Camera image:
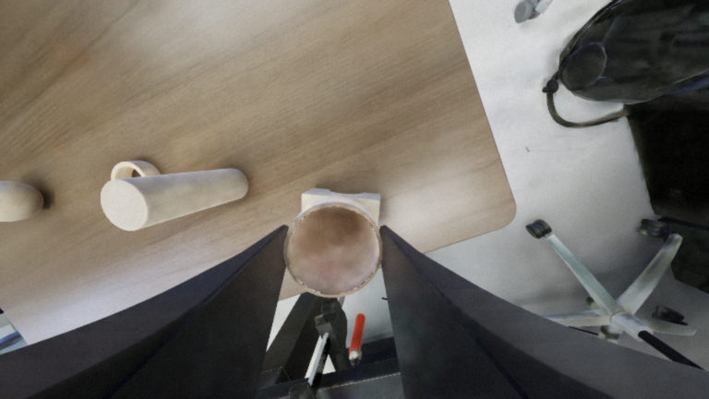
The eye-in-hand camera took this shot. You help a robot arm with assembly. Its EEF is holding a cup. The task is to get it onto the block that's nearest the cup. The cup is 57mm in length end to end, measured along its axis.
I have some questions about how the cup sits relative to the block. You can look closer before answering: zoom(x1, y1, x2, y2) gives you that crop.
zoom(270, 190, 410, 330)
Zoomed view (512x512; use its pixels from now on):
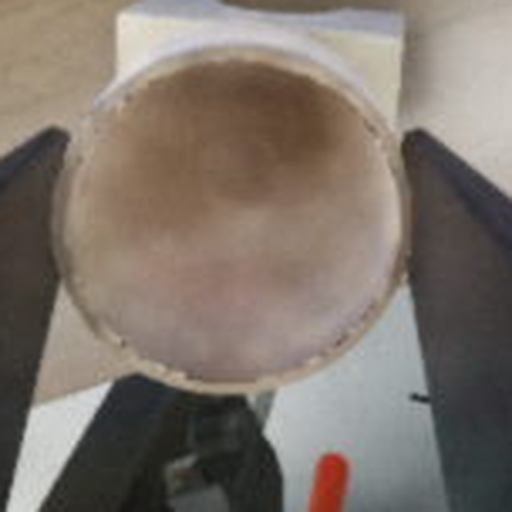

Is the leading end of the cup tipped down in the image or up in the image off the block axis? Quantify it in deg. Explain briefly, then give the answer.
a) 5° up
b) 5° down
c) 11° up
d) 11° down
Leading end at [246, 120]
50 mm back along its center line: [236, 206]
If it were straight, that would be at [168, 235]
The difference has a component of 29.7 px up in the image
At about 6.76 px/mm, that's 29.7 / 6.76 = 4.4 mm
Its rear end leans asin(4.4 / 50) = 5° that way, so its leading end points down in the image
=> b

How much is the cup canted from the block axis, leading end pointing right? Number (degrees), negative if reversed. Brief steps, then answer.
Leading end at [246, 120]
50 mm back along its center line: [236, 206]
If it were straight, that would be at [168, 235]
The difference has a component of 66.9 px right
At about 7.05 px/mm, that's 66.9 / 7.05 = 9.5 mm
Its rear end leans asin(9.5 / 50) = 11° that way, so its leading end points left
=> -11

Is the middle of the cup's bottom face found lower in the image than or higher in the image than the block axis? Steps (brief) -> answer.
Leading end at [246, 120], block at [253, 92]
Gap along the axis ≈ 9.9 mm
Pushed straight on, it lands at [256, 105]
Its miss has a component of 13.4 px down in the image
Scale that way ≈ 4.56 px/mm
Offset = 13.4 / 4.56 = 2.9 mm
=> Lower

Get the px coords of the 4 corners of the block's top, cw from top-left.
[115, 11], [404, 37], [392, 174], [114, 142]

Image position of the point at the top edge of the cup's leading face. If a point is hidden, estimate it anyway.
[244, 17]

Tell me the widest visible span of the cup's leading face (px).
207

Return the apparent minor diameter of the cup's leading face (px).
200

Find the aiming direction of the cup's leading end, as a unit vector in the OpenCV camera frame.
[-0.05, -0.12, 0.99]

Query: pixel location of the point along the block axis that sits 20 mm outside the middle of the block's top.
[231, 122]

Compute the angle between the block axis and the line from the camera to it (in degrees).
20
